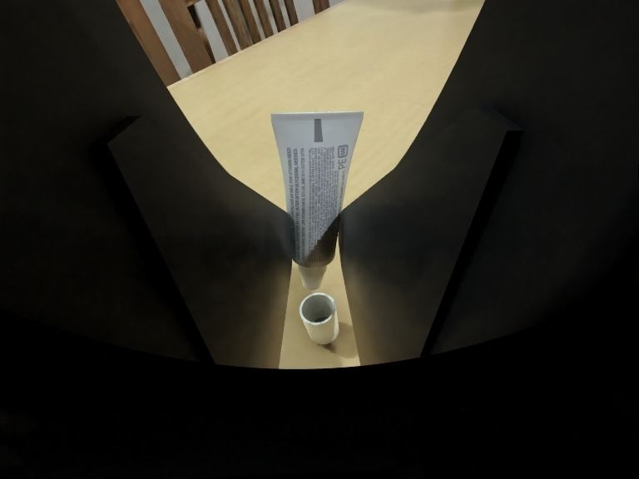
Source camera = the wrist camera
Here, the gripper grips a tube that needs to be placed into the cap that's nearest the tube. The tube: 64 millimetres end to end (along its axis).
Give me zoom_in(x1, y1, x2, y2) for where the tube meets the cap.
zoom_in(230, 190, 400, 360)
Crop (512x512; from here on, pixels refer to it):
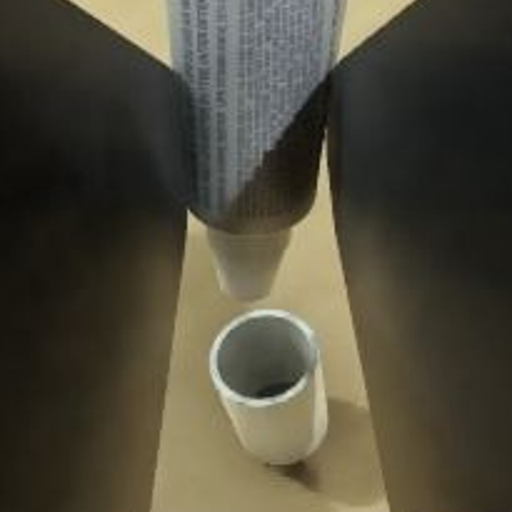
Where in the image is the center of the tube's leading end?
(247, 285)
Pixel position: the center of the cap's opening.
(263, 355)
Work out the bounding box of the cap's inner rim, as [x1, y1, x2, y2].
[217, 315, 310, 398]
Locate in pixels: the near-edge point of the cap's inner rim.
(274, 396)
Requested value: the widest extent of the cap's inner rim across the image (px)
95 px
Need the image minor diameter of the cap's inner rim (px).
81 px
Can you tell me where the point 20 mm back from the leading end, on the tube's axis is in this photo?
(251, 163)
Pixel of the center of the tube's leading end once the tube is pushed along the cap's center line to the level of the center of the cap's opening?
(261, 339)
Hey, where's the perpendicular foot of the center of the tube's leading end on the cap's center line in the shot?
(248, 302)
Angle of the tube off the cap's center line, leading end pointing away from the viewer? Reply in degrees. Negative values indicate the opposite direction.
-6
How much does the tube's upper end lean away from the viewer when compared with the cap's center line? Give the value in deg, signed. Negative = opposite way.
6
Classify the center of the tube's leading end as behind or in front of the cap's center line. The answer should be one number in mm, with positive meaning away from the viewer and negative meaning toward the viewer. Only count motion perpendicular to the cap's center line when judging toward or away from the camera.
2.5
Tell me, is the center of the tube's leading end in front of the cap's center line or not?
No
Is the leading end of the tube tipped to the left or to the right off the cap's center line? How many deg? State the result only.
Left, 12°
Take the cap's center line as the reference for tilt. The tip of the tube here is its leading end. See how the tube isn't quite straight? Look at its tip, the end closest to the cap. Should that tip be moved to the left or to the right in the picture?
Right
